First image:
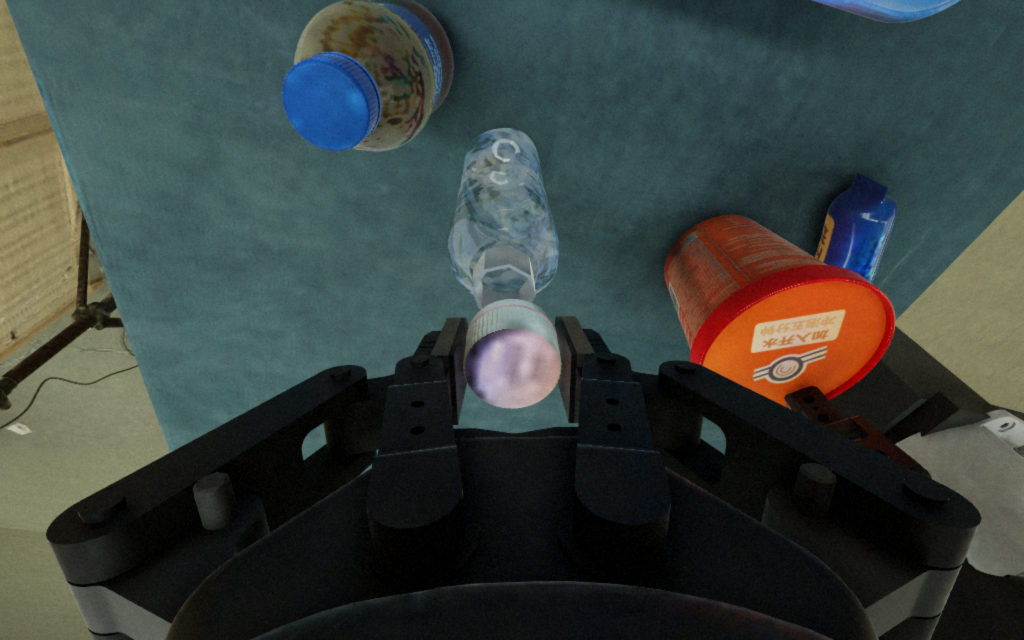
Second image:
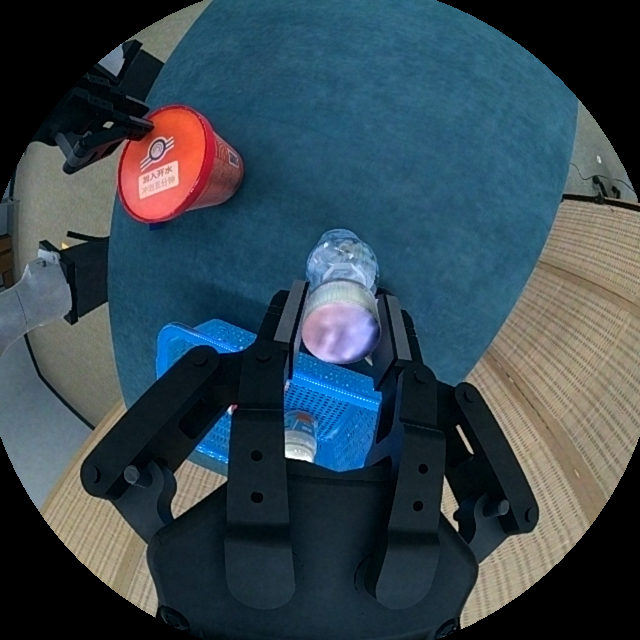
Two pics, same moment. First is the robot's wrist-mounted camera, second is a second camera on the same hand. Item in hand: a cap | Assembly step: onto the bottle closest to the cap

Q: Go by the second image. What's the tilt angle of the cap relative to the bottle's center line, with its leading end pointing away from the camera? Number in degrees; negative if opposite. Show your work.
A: If it were straight, the cap would be seen about 23° from end-on
It's seen about 32° from end-on
Its rear end leans 32 - 23 = 9° away from the camera, so its leading end points toward the camera
So: -9
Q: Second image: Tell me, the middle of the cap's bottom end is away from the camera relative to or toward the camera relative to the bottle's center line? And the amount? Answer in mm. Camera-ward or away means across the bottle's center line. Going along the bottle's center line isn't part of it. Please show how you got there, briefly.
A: The second image: leading end at (341, 309), bottle at (344, 289)
The first image: leading end at (511, 339), bottle at (504, 292)
Let g be the gap along the axis, d the offset away from the second image's camera, and s the offset to the right in the second image
s ≈ -2.4 mm
In the second image it looks 8.6 mm out along the axis: 0.31 g + 0.95 d + 0.03 s = 8.6
In the first image it looks 17.0 mm out along the axis: 0.55 g - 0.81 d + 0.22 s = 17.0
Solving: g = 30.6 mm, d = -0.9 mm
So: Toward, 0.9 mm
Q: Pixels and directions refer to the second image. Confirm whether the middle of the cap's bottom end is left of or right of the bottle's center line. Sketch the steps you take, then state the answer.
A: Leading end at (341, 309), bottle at (344, 289)
Gap along the axis ≈ 30.8 mm
Pushed straight on, it lands at (340, 288)
Its miss has a component of 4.2 px left
Scale that way ≈ 1.73 px/mm
Offset = 4.2 / 1.73 = 2.4 mm
So: Left
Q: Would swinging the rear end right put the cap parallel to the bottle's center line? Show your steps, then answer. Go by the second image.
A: Leading end at (341, 309)
20 mm back along its center line: (341, 336)
If it were straight, that would be at (342, 329)
The difference has a component of 1.7 px left
At about 2.61 px/mm, that's 1.7 / 2.61 = 0.7 mm
Its rear end leans asin(0.7 / 20) = 2° that way, so its leading end points right
So: Yes
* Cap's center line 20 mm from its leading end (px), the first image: (512, 371)
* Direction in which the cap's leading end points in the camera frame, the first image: [-0.01, -0.46, 0.89]
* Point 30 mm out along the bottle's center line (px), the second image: (346, 309)
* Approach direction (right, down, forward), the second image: [0.06, -0.42, 0.90]
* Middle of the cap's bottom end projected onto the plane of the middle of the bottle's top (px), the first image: (510, 292)
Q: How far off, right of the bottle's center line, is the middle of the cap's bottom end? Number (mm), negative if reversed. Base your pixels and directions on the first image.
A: 2.6
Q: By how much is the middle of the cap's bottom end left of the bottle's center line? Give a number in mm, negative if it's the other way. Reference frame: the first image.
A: -2.6
